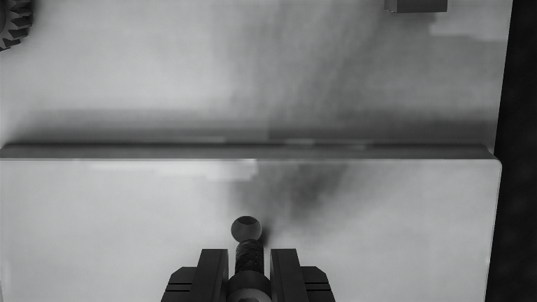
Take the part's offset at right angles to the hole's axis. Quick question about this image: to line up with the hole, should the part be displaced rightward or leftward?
It should be displaced leftward.

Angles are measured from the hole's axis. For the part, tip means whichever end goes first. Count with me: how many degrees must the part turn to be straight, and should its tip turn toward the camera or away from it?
4 degrees, away from the camera.

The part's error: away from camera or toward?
Away from the camera.

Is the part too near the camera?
No
